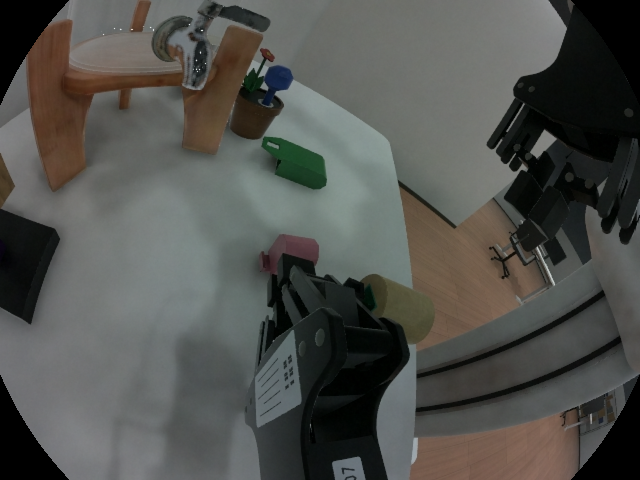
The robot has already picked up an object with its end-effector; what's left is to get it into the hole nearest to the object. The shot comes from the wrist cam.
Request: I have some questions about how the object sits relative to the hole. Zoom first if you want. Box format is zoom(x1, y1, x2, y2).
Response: zoom(300, 250, 400, 350)
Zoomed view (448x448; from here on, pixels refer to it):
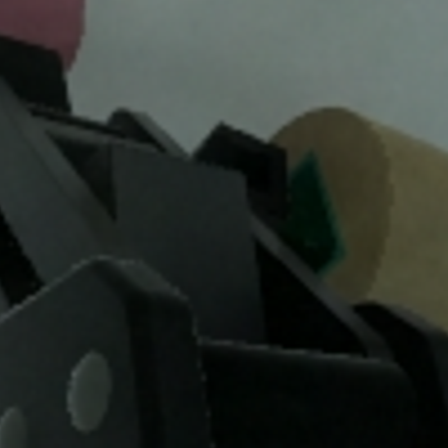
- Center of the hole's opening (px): (291, 237)
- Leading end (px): (269, 204)
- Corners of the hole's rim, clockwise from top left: (310, 158), (339, 252), (271, 317), (249, 223)
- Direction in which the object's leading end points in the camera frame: [0.89, 0.41, 0.20]
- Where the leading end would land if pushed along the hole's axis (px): (281, 208)
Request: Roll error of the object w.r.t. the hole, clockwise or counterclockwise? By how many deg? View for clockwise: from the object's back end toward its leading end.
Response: Clockwise, 7°
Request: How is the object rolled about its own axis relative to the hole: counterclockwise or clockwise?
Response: Clockwise
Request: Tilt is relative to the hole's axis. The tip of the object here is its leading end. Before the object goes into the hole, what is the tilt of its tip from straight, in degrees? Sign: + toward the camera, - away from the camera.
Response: +8°
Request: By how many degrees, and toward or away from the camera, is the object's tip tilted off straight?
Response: 8 degrees, toward the camera.
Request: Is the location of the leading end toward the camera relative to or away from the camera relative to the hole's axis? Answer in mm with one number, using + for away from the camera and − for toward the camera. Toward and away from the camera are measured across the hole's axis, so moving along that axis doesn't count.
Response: +4.5
